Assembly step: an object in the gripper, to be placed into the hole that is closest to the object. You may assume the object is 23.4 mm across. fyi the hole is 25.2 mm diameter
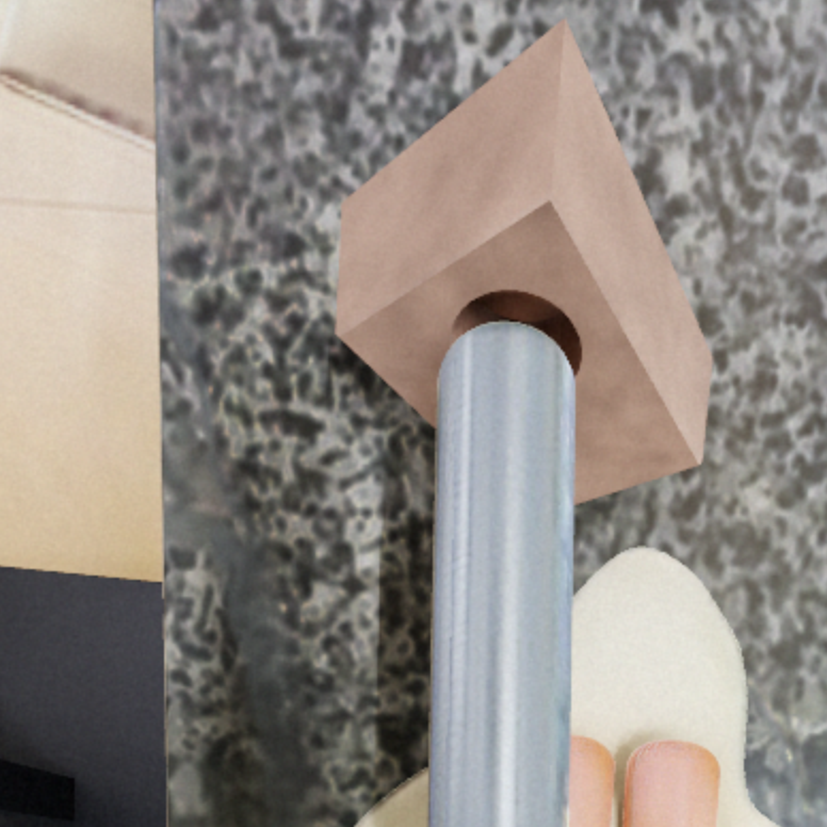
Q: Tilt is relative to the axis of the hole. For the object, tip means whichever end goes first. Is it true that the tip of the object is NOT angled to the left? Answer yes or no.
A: no
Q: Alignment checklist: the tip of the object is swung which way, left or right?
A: left
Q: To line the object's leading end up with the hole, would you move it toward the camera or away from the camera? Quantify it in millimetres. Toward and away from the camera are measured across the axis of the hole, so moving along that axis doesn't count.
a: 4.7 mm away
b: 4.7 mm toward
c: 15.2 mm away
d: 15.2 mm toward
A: c
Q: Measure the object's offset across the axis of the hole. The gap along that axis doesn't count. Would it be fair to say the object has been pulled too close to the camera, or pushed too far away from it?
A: pulled
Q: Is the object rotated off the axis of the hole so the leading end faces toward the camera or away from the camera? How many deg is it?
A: Away, 8 degrees
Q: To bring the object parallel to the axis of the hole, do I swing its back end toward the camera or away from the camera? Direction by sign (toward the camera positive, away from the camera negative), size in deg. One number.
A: -8
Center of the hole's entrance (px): (516, 352)
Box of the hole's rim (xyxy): [450, 290, 581, 403]
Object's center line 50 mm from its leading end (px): (501, 678)
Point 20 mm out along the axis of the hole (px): (507, 463)
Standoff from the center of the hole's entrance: 17.8 mm
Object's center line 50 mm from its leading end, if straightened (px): (483, 692)
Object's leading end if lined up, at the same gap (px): (508, 451)
